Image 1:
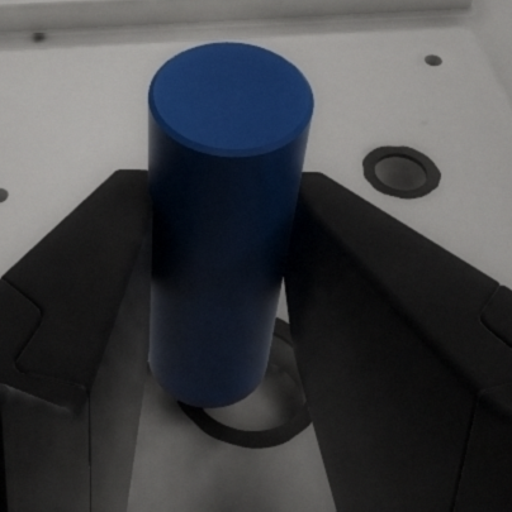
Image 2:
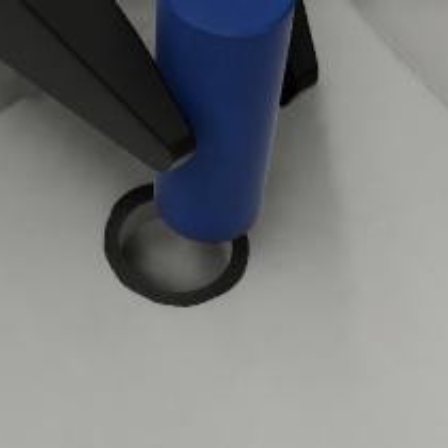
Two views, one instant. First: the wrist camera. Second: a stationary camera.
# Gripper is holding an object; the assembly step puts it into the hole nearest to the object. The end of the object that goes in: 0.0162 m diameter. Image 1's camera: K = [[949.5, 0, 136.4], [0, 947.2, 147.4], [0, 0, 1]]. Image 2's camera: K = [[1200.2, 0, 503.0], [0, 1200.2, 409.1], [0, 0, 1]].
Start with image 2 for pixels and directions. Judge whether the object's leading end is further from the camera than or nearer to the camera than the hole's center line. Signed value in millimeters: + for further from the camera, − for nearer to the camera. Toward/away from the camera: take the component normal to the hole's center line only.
5
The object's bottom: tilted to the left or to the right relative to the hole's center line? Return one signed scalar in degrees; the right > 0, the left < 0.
2
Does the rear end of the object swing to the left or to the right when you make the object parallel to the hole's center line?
Right
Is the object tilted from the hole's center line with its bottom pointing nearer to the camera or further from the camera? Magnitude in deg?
Nearer, 2 degrees
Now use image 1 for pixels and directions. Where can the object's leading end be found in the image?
(207, 355)
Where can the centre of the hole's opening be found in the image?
(248, 375)
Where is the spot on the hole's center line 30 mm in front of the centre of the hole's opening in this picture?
(265, 239)
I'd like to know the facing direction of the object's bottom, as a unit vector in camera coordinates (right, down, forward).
[0.01, 0.68, 0.73]
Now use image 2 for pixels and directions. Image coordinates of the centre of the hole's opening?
(176, 242)
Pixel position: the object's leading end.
(208, 198)
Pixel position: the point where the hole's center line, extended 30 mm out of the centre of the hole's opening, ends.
(189, 138)
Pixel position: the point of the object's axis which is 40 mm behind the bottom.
(224, 29)
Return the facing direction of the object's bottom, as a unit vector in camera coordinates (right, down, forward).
[-0.27, 0.37, 0.89]
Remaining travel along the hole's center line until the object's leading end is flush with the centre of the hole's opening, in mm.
7 mm
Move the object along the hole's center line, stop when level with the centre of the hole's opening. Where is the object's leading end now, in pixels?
(205, 219)
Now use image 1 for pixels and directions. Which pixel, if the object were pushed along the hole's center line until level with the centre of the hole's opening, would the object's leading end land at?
(205, 381)
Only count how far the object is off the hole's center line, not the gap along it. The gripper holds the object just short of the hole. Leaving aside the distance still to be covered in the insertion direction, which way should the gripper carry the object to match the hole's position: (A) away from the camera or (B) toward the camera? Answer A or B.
A
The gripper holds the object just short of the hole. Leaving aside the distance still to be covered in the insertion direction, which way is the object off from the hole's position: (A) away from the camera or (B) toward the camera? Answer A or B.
B
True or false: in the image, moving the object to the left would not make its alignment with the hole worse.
False
